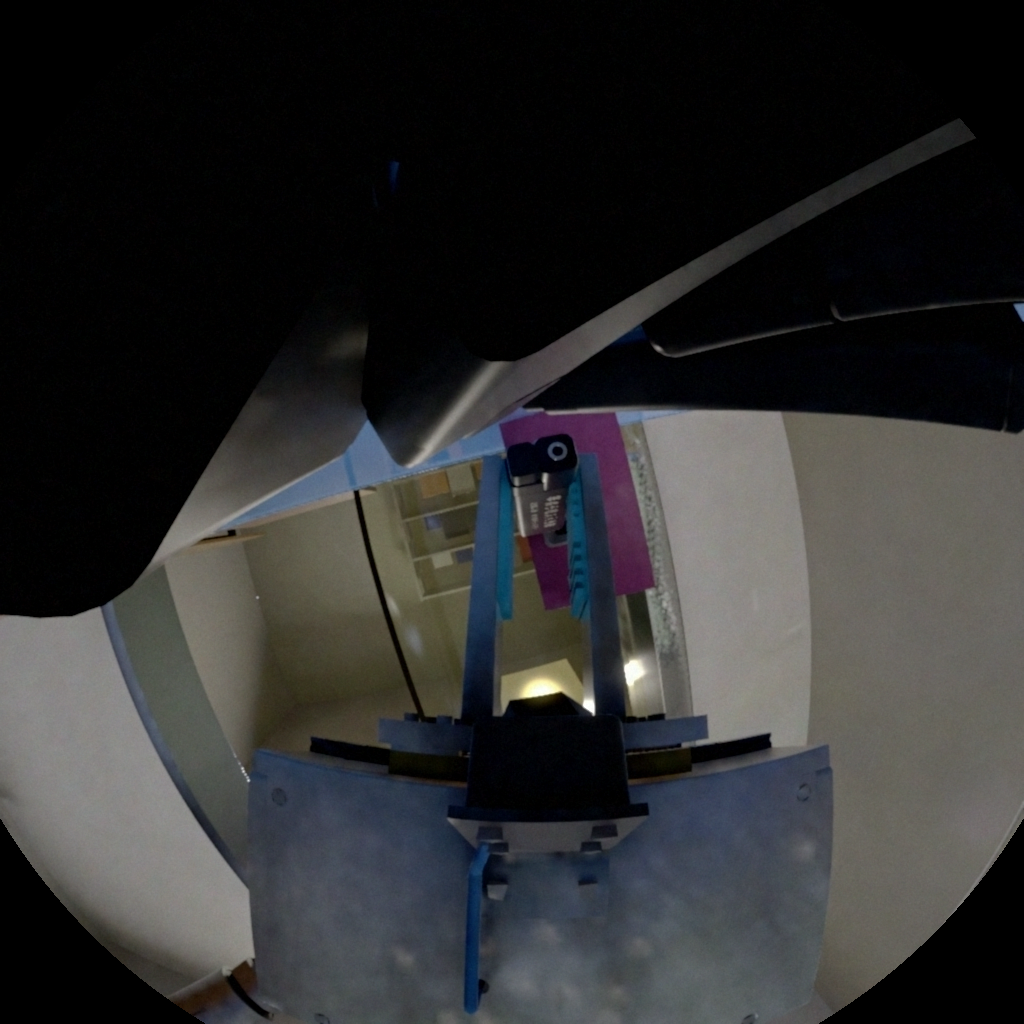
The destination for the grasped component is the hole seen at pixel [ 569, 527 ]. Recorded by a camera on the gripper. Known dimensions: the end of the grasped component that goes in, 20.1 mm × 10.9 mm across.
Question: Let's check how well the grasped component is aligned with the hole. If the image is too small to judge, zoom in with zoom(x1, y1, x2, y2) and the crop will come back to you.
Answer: zoom(420, 440, 620, 640)
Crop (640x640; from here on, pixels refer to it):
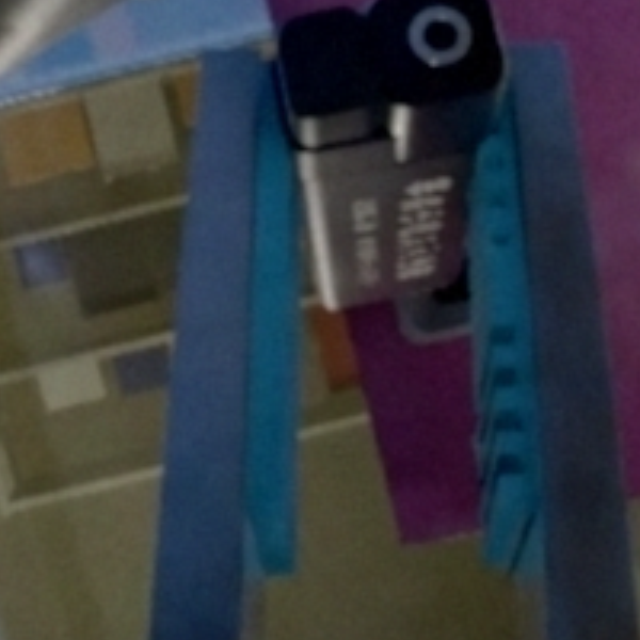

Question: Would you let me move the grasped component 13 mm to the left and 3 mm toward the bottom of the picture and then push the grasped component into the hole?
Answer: No. That move goes the wrong way. Swing the grasped component's rear end 7° to the left and 20° toward the bottom of the picture, pivoting on its leading end. Move the grasped component 13 mm to the right and 3 mm toward the bottom of the picture. Then slide it straight in.

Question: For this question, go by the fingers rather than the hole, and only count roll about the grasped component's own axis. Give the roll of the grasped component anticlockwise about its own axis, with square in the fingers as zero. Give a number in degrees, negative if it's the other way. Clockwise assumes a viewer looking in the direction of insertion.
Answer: 10

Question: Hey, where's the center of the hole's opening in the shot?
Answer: [478, 280]

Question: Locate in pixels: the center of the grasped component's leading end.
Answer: [384, 261]

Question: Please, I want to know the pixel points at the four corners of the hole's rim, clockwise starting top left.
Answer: [397, 256], [540, 222], [559, 304], [416, 337]

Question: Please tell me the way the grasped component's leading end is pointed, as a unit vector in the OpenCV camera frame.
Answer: [0.06, 0.26, 0.96]

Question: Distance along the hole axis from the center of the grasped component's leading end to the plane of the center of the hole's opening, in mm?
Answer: Can't tell exactly from nearly end-on: roughly 0 to 16 mm. A look from the side would help.

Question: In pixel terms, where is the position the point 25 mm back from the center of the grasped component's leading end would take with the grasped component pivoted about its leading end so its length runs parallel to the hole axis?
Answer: [358, 285]

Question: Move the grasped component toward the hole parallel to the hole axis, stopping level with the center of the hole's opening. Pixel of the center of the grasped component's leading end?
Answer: [388, 257]
